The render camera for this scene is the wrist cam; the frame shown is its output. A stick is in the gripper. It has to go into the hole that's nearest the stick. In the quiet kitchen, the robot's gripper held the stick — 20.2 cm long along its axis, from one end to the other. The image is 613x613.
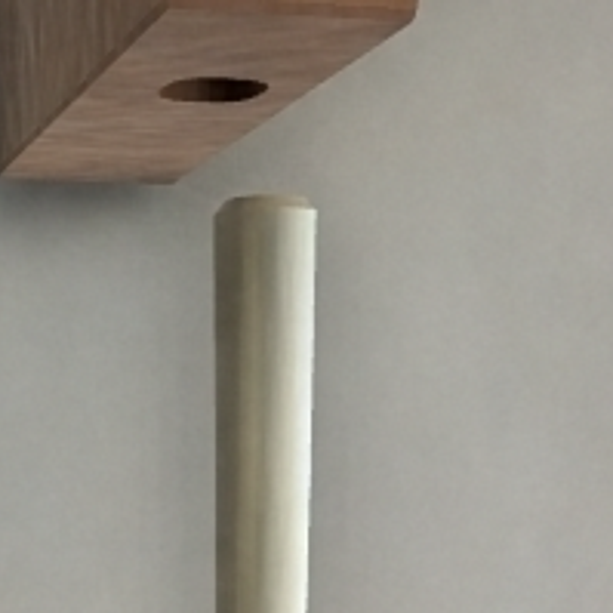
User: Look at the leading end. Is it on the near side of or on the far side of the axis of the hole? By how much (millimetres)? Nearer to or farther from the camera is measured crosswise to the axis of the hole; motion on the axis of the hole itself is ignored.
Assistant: 3.8 mm to the near side
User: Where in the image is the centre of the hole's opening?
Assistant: [212, 90]
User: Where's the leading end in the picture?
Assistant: [264, 199]
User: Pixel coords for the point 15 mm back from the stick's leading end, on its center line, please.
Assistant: [263, 433]
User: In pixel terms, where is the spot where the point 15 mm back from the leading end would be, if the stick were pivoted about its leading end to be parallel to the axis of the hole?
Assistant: [263, 433]
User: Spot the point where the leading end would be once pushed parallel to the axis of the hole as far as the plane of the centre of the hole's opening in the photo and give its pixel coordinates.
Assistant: [264, 76]
